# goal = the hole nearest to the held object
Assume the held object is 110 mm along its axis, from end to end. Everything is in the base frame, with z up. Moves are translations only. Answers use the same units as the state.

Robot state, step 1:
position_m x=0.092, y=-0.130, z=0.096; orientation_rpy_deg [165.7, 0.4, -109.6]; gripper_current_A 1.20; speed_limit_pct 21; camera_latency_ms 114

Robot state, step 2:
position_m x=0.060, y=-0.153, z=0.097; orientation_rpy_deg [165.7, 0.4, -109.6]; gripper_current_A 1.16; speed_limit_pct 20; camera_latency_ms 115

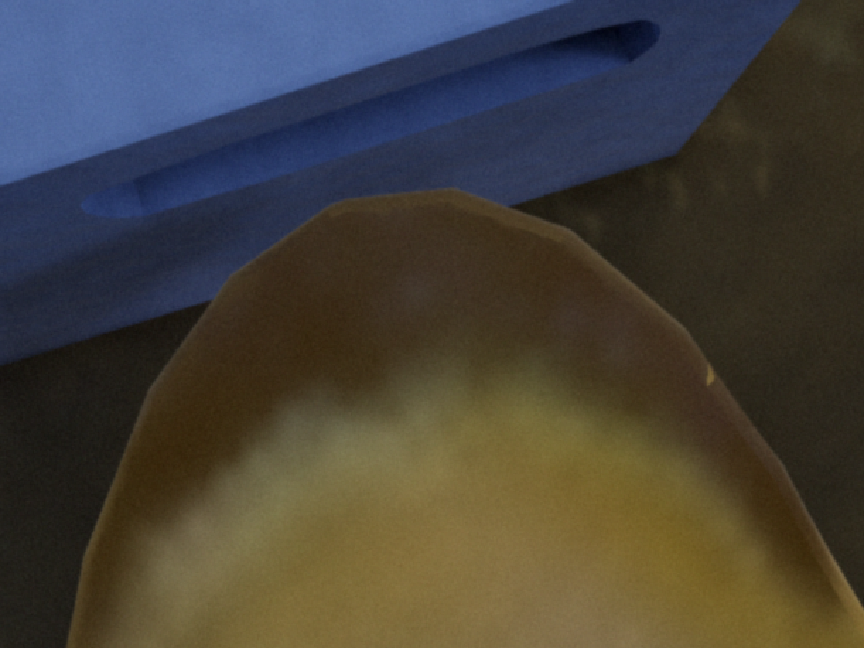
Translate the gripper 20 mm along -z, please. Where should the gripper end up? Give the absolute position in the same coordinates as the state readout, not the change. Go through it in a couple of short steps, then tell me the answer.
Now at x=0.060, y=-0.153, z=0.097
Move by x=0.000, y=0.000, z=-0.020
x: 0.060 + 0.000 = 0.060
y: -0.153 + 0.000 = -0.153
z: 0.097 - 0.020 = 0.077
So: x=0.060, y=-0.153, z=0.077
